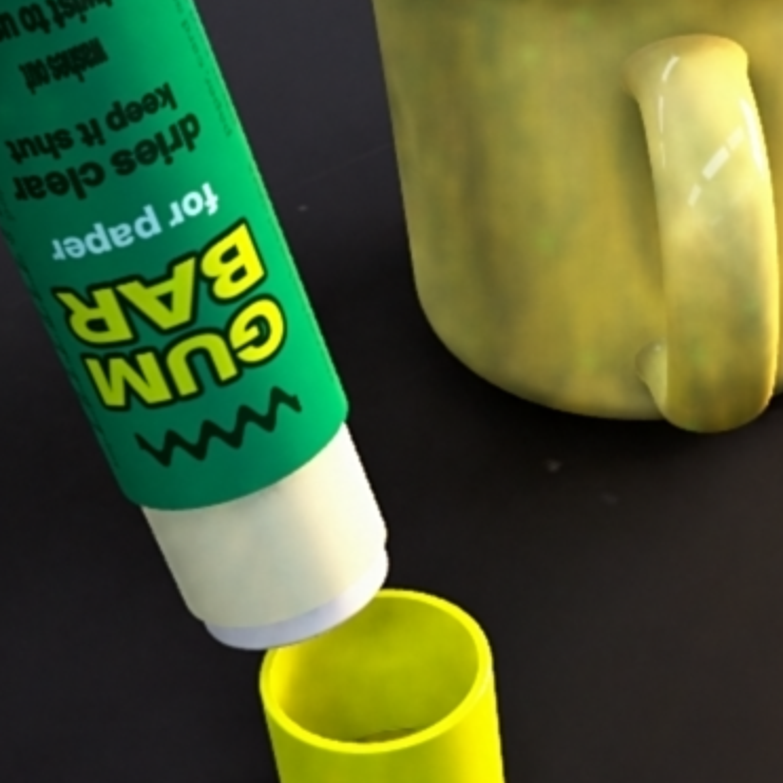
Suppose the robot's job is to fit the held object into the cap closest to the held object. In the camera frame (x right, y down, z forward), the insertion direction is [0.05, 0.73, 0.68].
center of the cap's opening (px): (375, 667)
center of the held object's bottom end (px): (297, 593)
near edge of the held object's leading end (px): (302, 645)
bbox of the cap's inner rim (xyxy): [270, 597, 479, 742]
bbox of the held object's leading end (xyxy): [207, 536, 389, 653]
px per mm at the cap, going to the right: 7.6
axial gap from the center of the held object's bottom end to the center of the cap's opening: 11.8 mm
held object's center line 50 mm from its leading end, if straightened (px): (236, 269)
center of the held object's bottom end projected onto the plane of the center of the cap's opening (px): (310, 658)
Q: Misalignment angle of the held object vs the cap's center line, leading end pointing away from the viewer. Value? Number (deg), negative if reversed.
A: -10
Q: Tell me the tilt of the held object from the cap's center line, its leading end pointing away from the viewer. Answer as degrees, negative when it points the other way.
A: -10
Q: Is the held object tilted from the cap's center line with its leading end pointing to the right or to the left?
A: right
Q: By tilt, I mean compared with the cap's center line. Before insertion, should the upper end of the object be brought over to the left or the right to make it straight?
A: right
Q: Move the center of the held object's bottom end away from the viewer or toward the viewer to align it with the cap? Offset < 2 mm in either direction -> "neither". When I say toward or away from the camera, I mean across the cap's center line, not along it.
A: toward
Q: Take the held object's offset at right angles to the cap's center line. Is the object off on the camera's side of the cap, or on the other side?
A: the other side
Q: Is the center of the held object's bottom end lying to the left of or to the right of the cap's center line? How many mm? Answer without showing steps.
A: left, 8.2 mm
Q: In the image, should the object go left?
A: No
